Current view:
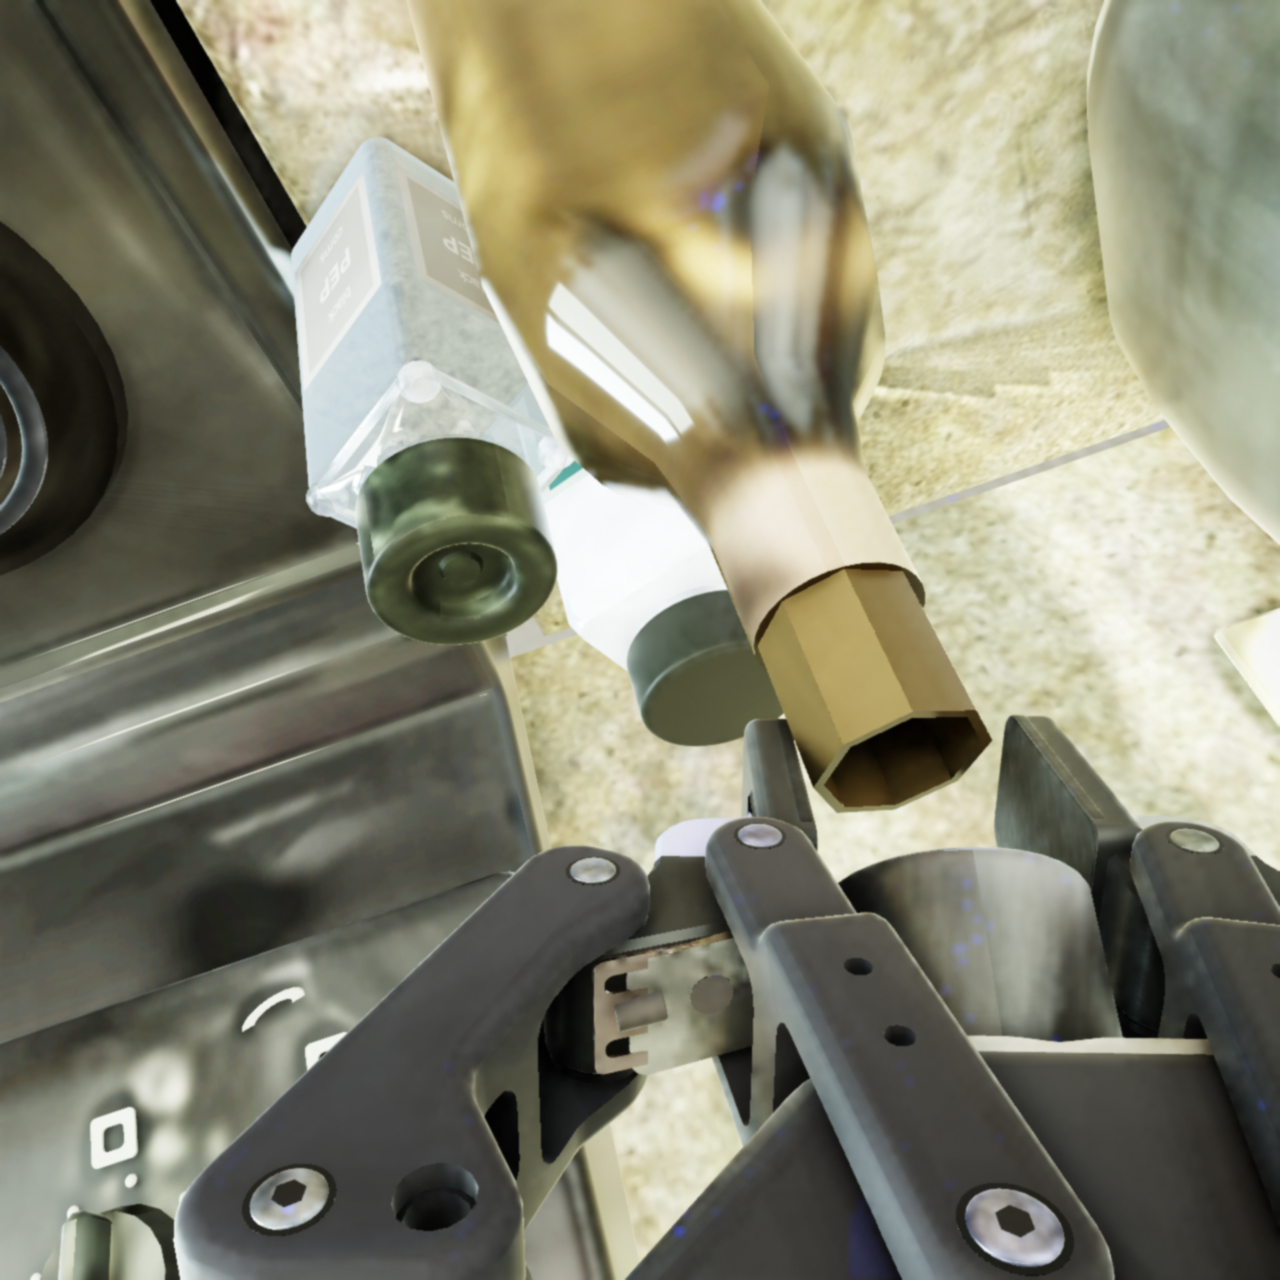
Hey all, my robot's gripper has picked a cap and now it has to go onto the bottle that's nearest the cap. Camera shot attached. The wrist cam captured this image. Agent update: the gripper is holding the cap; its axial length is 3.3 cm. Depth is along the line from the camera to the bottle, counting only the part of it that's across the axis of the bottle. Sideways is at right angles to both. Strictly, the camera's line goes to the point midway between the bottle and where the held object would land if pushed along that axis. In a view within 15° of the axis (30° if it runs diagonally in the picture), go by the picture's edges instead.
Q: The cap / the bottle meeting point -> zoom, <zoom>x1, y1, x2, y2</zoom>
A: <zoom>550, 490, 1150, 1090</zoom>
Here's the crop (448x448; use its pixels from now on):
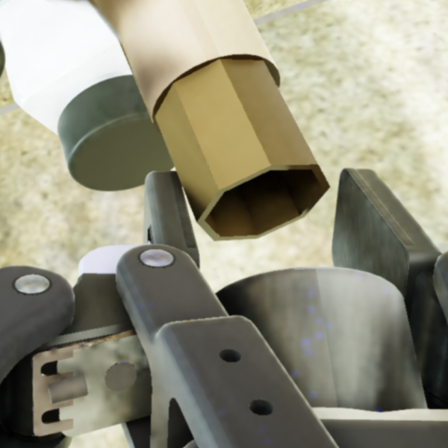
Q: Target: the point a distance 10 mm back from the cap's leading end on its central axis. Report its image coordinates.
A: [309, 364]
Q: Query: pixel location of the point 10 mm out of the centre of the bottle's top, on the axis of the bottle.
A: [285, 251]
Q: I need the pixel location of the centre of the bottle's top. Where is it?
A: [264, 204]
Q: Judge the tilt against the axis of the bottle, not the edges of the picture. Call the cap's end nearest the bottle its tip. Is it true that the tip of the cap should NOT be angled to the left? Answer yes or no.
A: no
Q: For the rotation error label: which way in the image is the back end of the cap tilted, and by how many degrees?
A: Left, 15°
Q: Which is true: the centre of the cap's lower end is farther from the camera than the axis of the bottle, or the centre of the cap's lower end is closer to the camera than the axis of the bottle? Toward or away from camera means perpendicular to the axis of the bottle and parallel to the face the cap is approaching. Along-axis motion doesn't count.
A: Closer
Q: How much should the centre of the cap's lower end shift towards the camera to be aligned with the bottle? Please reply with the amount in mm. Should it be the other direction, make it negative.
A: -7.4
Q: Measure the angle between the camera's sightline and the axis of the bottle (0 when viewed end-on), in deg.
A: 63
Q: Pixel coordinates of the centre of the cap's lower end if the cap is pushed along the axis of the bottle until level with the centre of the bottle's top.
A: [249, 189]
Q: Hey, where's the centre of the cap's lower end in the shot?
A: [300, 301]
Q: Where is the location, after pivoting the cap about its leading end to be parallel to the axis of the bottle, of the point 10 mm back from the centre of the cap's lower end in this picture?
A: [326, 360]
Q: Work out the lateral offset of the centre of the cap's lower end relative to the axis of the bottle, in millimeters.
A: 7.5
